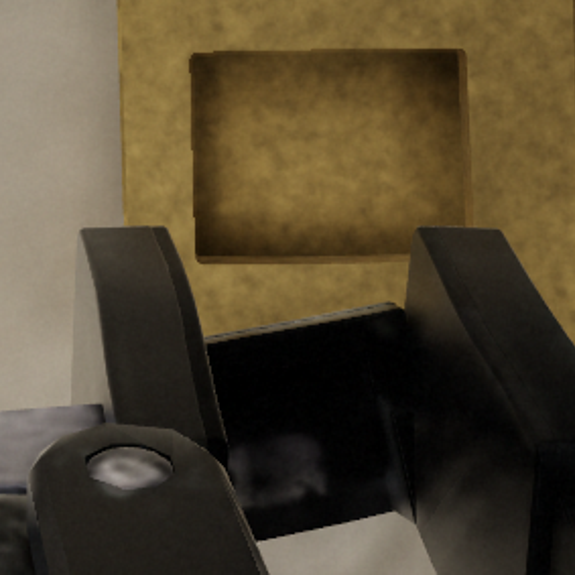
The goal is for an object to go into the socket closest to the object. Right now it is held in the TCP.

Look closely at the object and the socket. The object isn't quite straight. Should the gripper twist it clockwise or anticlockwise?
clockwise

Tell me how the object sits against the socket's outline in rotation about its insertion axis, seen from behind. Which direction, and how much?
Counterclockwise, 10 degrees

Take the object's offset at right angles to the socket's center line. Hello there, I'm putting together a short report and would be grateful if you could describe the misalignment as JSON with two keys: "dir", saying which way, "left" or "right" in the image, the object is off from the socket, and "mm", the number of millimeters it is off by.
{"dir": "left", "mm": 6.6}

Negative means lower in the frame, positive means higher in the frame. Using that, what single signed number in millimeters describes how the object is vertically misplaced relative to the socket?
-19.7 mm

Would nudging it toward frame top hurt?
No

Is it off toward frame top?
No

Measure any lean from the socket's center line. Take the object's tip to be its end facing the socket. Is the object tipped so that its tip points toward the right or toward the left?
Its tip points toward the left.

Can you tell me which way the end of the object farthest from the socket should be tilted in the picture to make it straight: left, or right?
Left

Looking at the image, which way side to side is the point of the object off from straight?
Left
